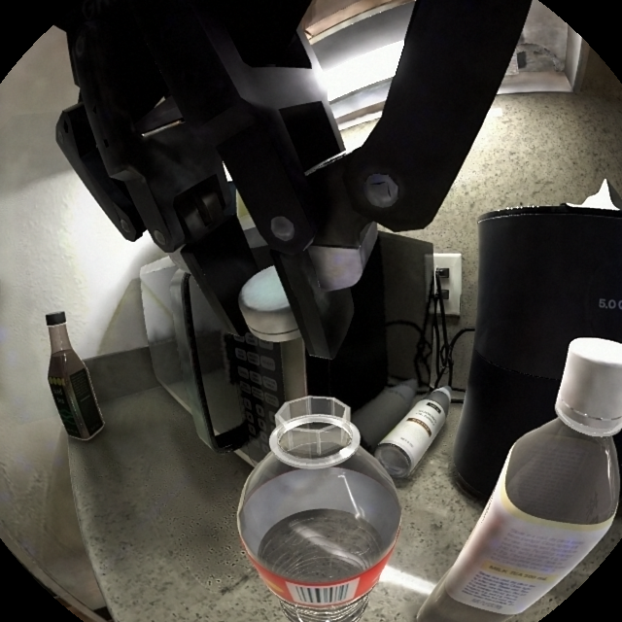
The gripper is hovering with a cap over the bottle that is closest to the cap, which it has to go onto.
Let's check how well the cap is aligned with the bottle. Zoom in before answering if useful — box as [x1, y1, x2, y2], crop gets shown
[160, 240, 420, 500]
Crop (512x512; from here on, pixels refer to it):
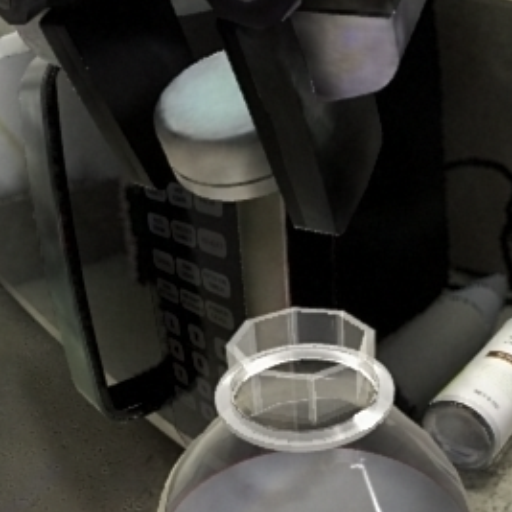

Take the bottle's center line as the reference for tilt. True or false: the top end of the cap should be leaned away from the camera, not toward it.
True

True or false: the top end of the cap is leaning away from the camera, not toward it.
False

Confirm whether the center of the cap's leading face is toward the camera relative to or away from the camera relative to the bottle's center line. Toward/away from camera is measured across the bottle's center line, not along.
Away

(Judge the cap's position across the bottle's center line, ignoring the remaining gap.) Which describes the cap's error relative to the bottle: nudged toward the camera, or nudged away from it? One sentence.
It's nudged away from the camera.

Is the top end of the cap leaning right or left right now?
Left

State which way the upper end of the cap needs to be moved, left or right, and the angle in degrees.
Right, 12 degrees

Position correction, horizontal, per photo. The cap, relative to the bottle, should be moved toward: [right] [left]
Right

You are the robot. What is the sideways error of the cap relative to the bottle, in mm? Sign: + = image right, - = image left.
-5.7 mm

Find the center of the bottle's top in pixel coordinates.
[300, 338]

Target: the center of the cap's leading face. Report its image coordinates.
[252, 141]

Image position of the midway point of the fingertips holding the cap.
[254, 168]

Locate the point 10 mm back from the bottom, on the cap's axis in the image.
[235, 93]

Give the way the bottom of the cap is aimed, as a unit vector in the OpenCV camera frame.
[0.22, 0.75, 0.63]

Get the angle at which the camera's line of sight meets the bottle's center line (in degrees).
59°

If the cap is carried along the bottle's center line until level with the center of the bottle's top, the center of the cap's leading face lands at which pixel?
[263, 294]
